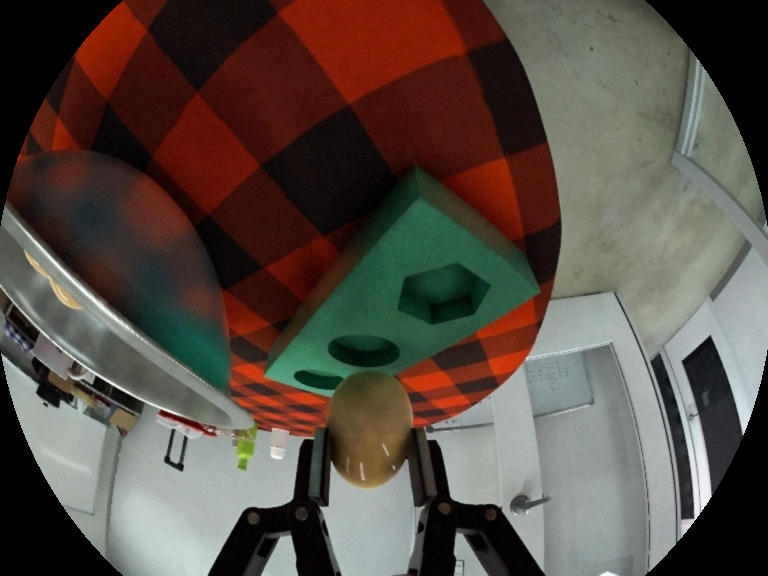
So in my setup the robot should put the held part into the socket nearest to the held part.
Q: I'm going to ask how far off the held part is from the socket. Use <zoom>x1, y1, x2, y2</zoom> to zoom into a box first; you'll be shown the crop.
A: <zoom>240, 310, 480, 550</zoom>
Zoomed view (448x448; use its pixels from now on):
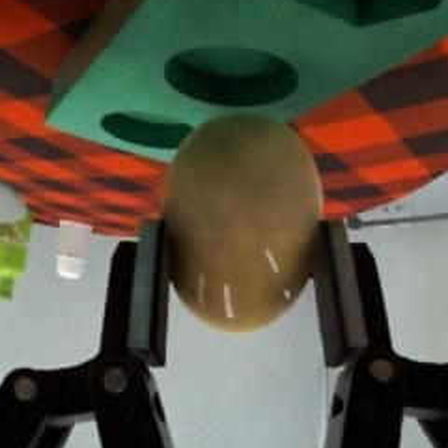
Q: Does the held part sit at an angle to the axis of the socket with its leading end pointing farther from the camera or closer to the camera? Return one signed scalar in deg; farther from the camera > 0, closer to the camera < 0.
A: -19.2
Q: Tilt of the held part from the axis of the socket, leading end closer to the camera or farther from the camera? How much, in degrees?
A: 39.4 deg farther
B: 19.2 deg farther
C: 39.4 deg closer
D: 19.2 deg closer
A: D
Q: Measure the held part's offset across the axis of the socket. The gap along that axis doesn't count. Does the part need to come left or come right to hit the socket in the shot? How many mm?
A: Left, 5.6 mm
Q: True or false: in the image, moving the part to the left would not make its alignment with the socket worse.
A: True
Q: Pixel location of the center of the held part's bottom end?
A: [248, 110]
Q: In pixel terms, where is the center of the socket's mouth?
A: [231, 79]
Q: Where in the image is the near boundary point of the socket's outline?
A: [232, 45]
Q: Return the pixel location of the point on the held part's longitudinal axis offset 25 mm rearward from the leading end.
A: [242, 197]
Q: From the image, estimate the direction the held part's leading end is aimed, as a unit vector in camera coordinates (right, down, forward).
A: [0.06, -0.93, 0.36]
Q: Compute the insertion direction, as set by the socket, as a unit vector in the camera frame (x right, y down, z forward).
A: [0.03, -0.76, 0.65]
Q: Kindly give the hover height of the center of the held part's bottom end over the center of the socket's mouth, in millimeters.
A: 9.6
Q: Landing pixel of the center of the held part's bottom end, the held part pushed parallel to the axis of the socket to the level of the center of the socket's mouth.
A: [250, 80]
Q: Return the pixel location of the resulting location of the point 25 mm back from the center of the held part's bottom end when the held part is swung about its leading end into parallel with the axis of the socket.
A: [243, 196]
